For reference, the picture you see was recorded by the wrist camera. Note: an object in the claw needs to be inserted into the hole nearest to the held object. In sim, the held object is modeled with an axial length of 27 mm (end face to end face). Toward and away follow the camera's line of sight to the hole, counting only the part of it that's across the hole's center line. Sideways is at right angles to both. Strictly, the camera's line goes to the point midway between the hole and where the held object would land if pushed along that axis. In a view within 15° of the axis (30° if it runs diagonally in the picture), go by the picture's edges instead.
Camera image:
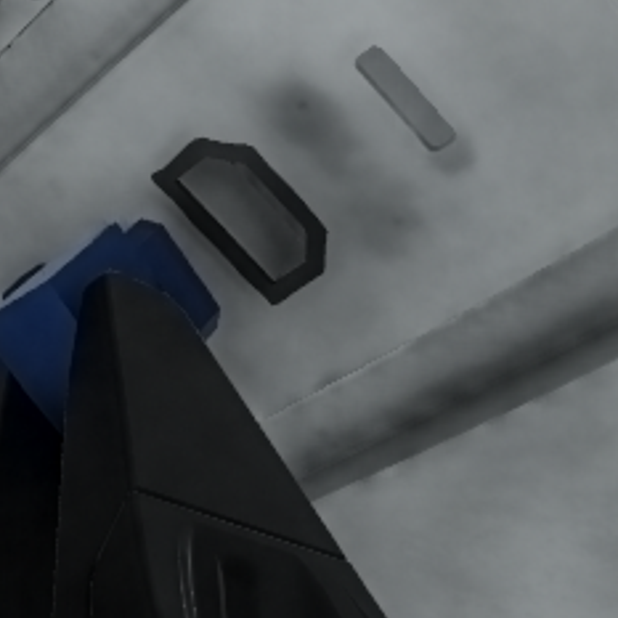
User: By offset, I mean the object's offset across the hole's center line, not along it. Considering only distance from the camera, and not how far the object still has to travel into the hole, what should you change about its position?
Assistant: Move it closer to the camera
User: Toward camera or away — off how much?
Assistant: 9 mm away from the camera.
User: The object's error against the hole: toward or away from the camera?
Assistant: Away
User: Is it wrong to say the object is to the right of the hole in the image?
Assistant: Yes
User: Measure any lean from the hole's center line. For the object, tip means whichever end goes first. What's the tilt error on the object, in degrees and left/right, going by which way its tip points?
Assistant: 6° right
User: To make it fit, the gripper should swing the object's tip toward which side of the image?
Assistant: Left
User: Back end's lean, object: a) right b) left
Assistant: b
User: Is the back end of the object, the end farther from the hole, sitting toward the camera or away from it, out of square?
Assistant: Toward the camera
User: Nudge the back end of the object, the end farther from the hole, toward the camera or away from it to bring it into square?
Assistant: Away from it
